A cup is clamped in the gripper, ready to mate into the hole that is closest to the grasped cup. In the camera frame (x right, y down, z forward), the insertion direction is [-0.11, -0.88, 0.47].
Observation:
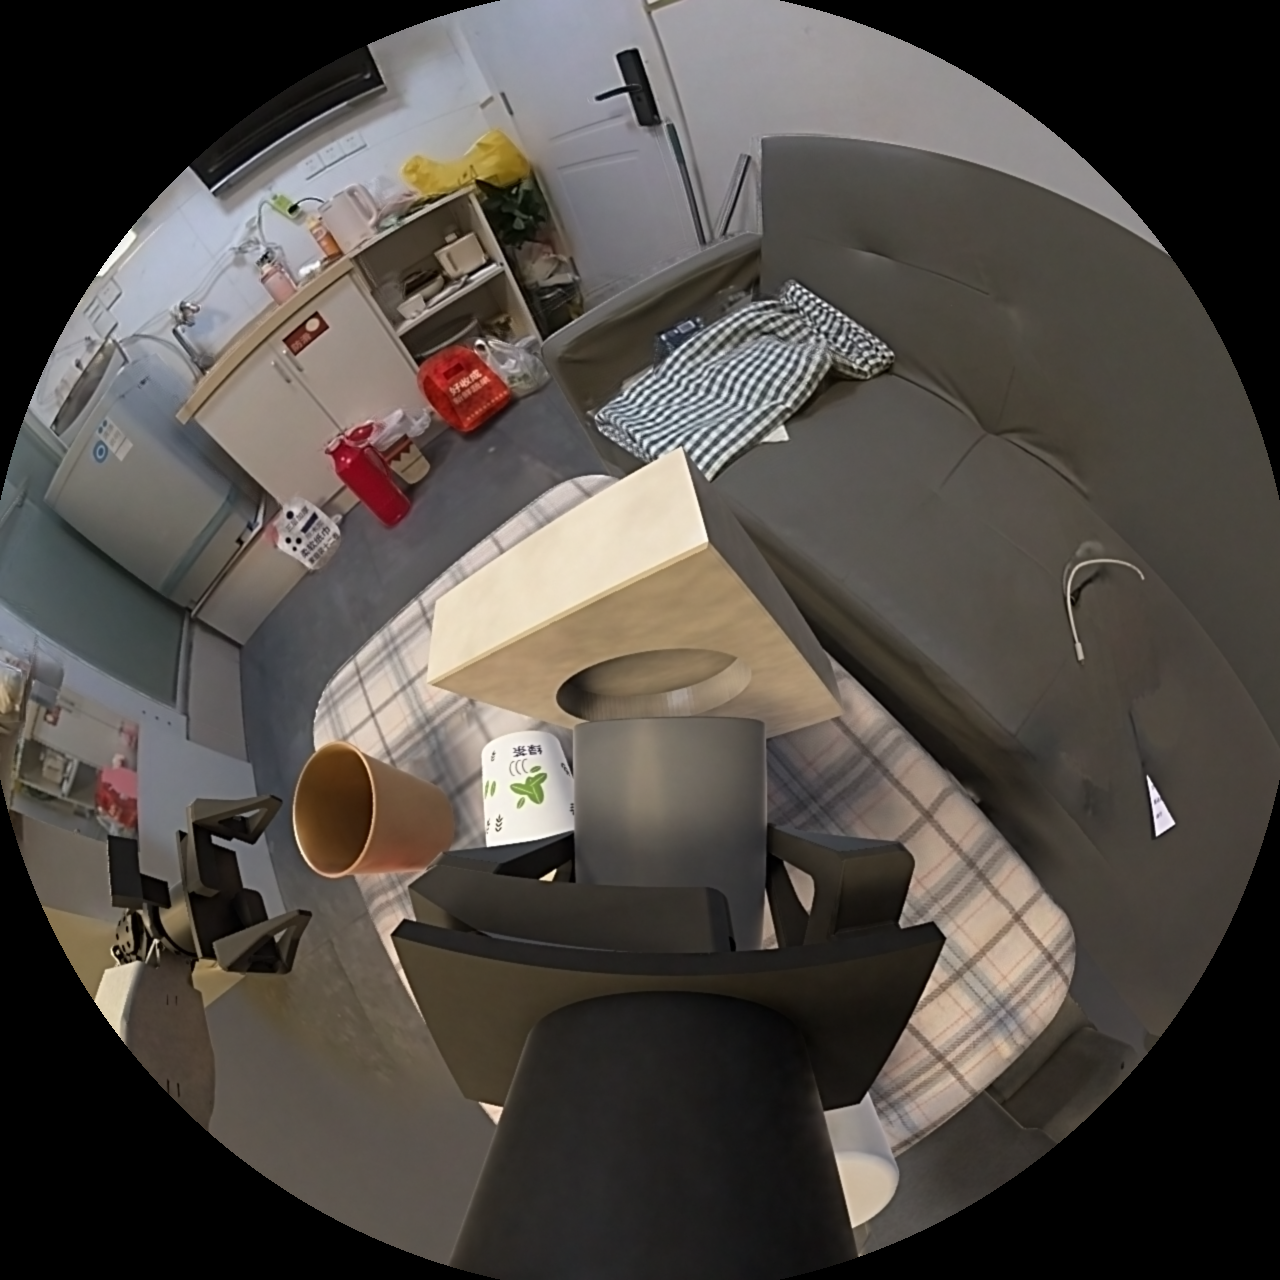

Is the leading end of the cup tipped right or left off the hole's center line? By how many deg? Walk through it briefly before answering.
Leading end at (669, 727)
50 mm back along its center line: (670, 857)
If it were straight, that would be at (687, 859)
The difference has a component of 17.0 px left
At about 2.76 px/mm, that's 17.0 / 2.76 = 6.2 mm
Its rear end leans asin(6.2 / 50) = 7° that way, so its leading end points right
Final answer: right, 7°
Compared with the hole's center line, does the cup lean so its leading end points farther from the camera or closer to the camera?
closer
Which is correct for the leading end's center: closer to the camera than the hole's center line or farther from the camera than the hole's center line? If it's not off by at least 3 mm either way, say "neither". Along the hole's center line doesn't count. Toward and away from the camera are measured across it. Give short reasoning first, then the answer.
Leading end at (669, 727), hole at (654, 693)
Gap along the axis ≈ 11.5 mm
Pushed straight in, it lands at (665, 699)
Its miss has a component of 7.2 px farther from the camera
Scale that way ≈ 0.91 px/mm
Offset = 7.2 / 0.91 = 7.9 mm
Final answer: farther
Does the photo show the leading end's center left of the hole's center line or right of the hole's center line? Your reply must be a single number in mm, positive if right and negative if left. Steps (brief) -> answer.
Leading end at (669, 727), hole at (654, 693)
Gap along the axis ≈ 11.5 mm
Pushed straight in, it lands at (665, 699)
Its miss has a component of 9.5 px right
Scale that way ≈ 2.63 px/mm
Offset = 9.5 / 2.63 = 3.6 mm
Final answer: 3.6
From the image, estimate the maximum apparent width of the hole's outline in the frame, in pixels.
196 px
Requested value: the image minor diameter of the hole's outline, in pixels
72 px
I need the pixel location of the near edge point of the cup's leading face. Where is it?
(666, 716)
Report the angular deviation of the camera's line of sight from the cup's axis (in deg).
85°
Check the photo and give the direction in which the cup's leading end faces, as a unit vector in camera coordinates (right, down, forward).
[-0.01, -0.96, 0.29]
